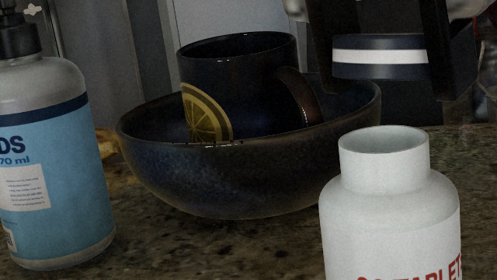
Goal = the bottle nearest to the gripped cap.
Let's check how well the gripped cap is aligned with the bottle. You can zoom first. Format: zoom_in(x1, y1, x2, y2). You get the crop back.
zoom_in(260, 0, 460, 200)
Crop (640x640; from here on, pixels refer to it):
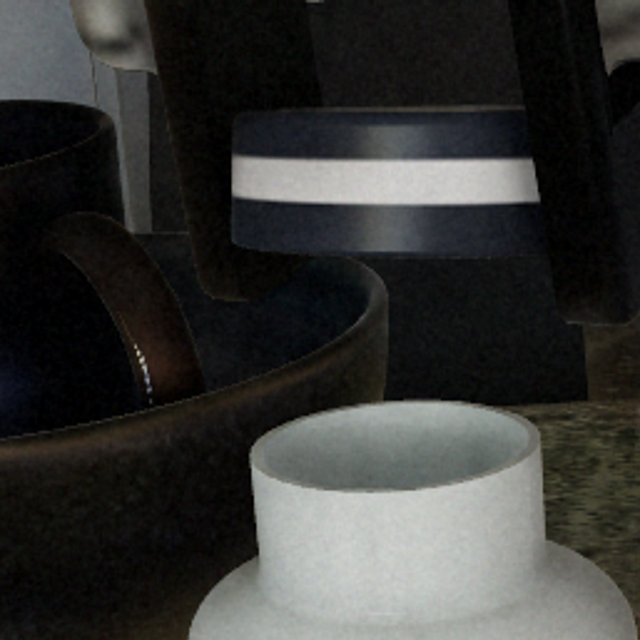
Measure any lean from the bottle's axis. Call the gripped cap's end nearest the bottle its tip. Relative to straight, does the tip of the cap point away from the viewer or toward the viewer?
toward
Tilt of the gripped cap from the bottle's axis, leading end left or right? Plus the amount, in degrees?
left, 5°
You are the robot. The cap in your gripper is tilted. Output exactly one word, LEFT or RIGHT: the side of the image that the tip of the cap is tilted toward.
LEFT
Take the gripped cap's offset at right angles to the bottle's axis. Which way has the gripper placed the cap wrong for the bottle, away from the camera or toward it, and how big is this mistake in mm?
Away from the camera, 3 mm.
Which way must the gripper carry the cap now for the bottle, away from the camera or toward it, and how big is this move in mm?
Toward the camera, 3 mm.
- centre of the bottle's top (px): [392, 443]
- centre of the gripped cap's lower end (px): [415, 243]
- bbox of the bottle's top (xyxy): [250, 401, 538, 491]
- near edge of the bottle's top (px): [394, 492]
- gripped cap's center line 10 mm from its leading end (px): [417, 150]
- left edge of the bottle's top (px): [249, 452]
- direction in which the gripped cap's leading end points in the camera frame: [0.01, 0.98, 0.18]
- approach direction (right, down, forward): [0.13, 0.95, 0.30]
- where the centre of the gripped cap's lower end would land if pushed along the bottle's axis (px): [427, 433]
